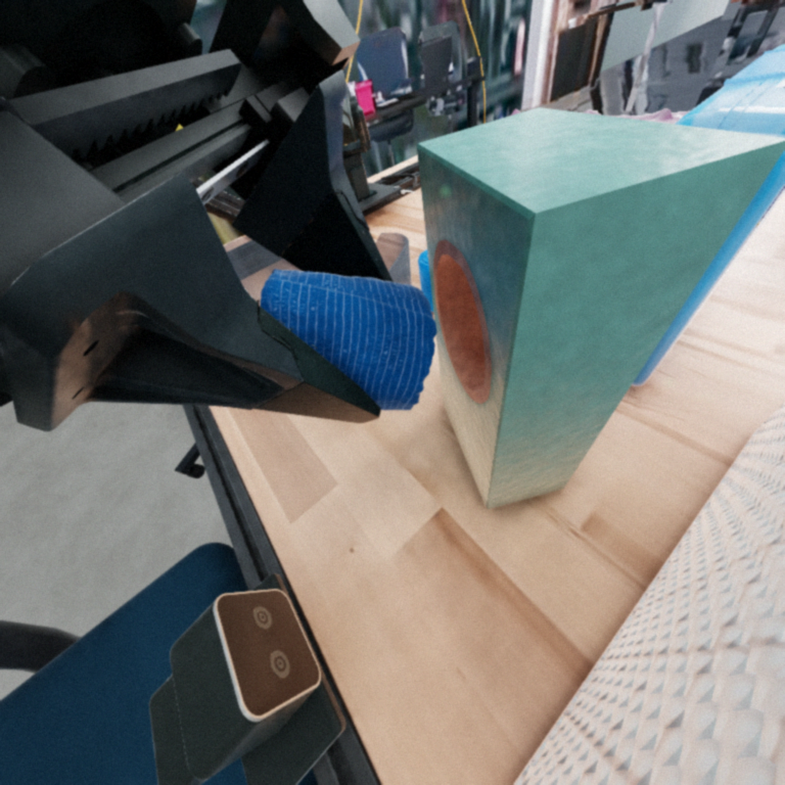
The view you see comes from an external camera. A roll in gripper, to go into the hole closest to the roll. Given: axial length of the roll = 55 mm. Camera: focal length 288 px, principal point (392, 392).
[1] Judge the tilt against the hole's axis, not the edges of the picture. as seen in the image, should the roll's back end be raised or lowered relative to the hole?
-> it should be lowered.
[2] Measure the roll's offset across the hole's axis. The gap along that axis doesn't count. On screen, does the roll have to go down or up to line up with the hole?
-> Up
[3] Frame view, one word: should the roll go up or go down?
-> up
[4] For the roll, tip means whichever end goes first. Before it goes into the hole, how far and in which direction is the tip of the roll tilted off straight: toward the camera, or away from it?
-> 11.0° away from the camera
